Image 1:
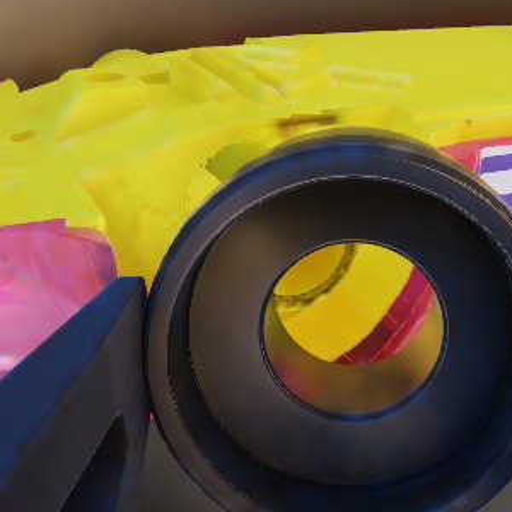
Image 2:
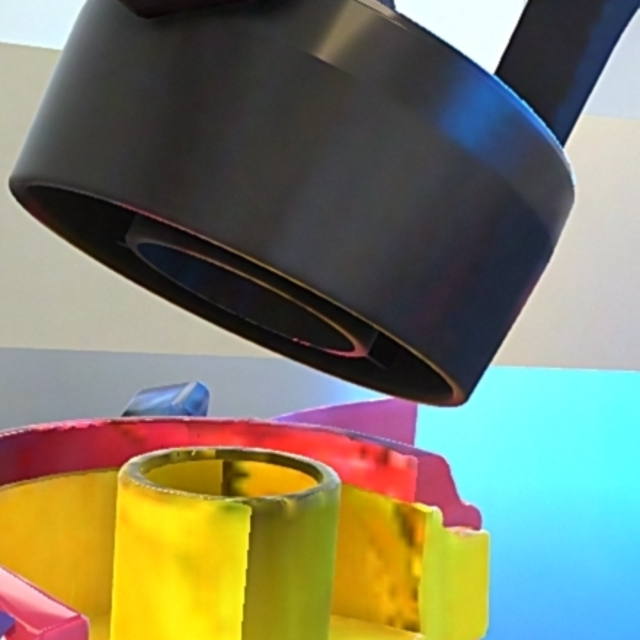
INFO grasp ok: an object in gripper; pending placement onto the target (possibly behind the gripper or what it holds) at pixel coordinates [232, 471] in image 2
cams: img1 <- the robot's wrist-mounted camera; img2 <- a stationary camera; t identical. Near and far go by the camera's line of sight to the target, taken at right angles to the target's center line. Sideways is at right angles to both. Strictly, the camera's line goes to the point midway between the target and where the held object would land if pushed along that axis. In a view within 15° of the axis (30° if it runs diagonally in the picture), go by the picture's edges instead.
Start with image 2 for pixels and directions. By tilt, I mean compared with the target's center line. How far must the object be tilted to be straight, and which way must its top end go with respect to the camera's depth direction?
18 degrees, top end toward the camera
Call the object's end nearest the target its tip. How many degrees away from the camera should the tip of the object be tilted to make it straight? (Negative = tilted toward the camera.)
18°
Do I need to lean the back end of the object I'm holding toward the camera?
Yes.
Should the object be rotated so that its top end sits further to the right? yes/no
no
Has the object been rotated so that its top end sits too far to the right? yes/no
yes
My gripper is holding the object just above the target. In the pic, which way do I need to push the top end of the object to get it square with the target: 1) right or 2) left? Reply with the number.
2
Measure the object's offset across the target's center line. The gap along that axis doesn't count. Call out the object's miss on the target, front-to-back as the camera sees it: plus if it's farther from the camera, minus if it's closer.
-0.8 mm
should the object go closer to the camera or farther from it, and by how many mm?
farther from the camera, 0.8 mm
